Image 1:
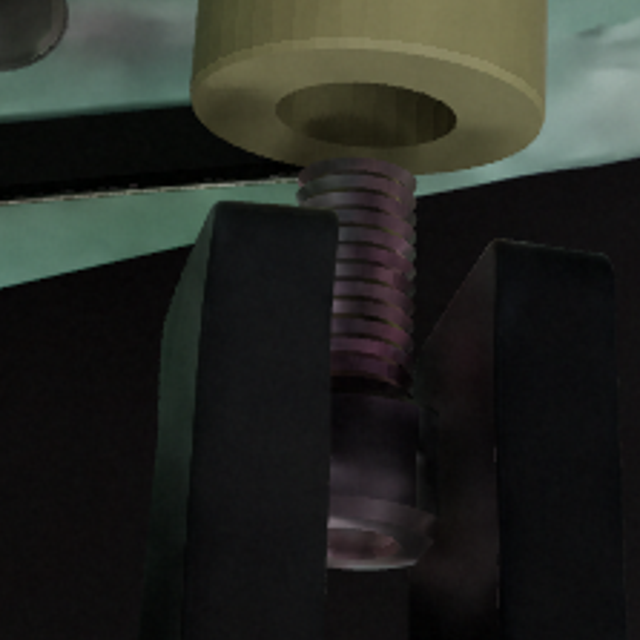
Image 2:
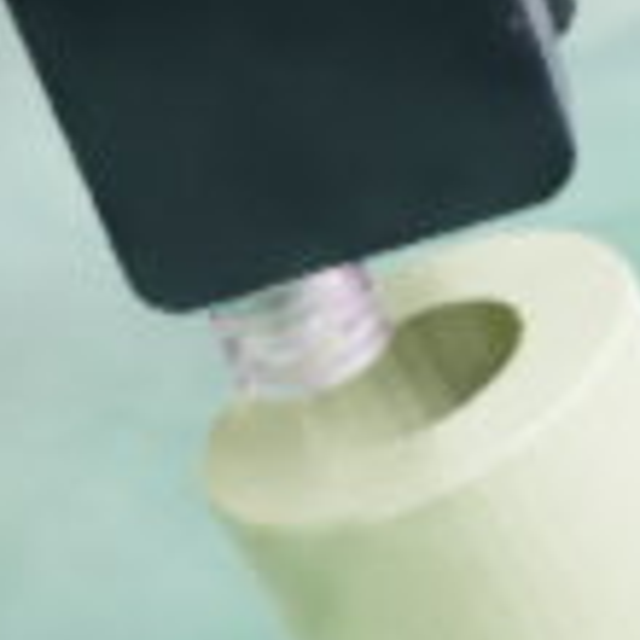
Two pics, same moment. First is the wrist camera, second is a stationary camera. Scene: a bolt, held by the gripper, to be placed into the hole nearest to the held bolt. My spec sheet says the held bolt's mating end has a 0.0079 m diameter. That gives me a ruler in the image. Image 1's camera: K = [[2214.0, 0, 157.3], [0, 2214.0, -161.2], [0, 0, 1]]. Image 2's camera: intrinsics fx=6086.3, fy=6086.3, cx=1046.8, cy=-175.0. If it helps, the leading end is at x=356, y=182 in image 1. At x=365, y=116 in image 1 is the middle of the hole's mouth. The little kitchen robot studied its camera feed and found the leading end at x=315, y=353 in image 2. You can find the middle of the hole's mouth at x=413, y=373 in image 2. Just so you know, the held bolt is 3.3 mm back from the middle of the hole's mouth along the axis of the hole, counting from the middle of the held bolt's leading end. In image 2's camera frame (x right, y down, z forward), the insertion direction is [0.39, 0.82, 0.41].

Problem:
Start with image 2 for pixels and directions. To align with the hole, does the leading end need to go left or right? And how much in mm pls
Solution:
Right, 3.6 mm
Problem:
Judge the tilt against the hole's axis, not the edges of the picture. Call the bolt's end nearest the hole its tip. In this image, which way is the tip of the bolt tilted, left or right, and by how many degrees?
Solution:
Left, 5 degrees
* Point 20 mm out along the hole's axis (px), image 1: x=349, y=424
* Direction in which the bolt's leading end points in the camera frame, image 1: [0.08, -0.84, 0.54]
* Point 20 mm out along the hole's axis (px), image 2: x=227, y=38
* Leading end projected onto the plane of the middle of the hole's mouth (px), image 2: x=345, y=407
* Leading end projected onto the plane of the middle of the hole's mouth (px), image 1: x=359, y=135
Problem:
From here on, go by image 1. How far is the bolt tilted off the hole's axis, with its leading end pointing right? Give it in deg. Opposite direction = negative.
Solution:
-1
